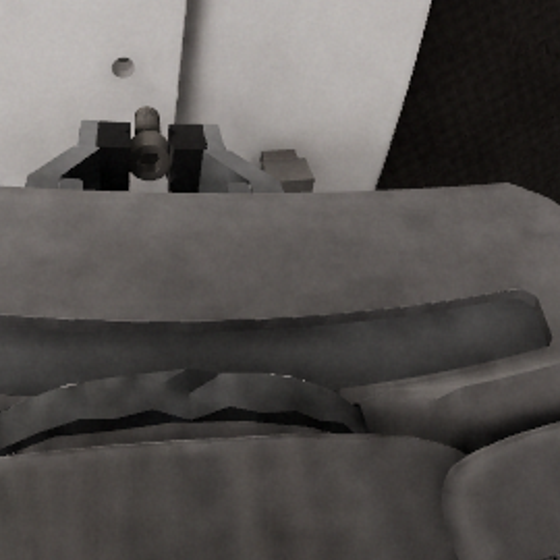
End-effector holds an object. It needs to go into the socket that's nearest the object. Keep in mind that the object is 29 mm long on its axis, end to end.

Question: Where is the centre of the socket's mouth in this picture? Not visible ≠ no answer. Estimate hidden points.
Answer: (123, 68)
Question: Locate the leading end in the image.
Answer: (147, 116)
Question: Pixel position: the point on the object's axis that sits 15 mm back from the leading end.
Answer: (148, 139)
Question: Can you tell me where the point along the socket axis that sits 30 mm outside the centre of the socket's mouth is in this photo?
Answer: (124, 108)
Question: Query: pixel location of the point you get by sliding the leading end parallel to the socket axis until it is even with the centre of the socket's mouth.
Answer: (142, 61)
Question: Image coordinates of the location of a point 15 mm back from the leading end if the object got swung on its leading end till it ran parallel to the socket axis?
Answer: (149, 142)
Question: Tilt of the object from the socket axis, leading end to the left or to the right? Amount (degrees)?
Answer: 1 deg right
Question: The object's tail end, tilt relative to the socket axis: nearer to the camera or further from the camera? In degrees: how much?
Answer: 4 deg nearer
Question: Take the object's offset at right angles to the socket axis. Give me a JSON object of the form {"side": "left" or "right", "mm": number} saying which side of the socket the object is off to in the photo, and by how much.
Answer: {"side": "right", "mm": 7.5}
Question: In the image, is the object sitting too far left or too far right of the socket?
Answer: Right
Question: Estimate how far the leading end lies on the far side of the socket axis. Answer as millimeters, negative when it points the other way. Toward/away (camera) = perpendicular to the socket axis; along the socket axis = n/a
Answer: -2.5
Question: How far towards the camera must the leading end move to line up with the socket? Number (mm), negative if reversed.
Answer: -2.5
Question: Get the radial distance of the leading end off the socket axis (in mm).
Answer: 7.9
